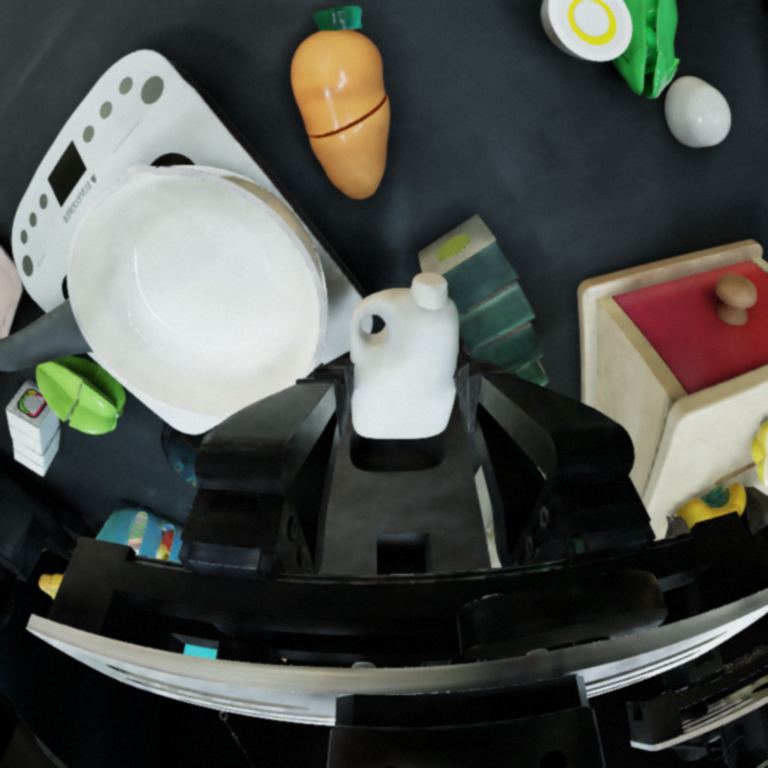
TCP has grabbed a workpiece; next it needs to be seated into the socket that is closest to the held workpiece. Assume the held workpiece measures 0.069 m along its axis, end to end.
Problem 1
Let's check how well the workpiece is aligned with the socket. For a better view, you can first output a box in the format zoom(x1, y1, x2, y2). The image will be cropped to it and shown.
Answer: zoom(210, 200, 560, 550)
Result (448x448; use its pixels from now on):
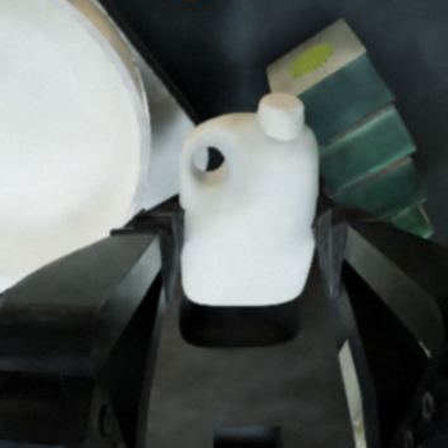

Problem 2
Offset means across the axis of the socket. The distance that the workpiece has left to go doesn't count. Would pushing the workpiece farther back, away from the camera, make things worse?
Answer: Yes

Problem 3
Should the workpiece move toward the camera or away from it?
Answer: toward
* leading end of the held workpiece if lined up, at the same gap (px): (242, 280)
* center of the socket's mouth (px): (240, 314)

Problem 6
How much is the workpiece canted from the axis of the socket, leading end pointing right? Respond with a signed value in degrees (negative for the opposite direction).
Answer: -1.1

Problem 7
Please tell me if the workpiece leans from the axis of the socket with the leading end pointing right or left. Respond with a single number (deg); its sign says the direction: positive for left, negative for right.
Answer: 1.1
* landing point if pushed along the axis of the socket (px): (240, 311)
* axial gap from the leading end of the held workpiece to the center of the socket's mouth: 1.87 cm
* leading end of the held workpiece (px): (242, 276)

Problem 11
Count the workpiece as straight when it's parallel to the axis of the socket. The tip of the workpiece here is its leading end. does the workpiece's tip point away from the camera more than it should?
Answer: yes

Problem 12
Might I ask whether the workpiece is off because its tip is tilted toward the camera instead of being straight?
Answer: No
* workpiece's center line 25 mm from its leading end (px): (247, 223)
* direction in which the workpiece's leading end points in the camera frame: [-0.03, 0.72, 0.69]
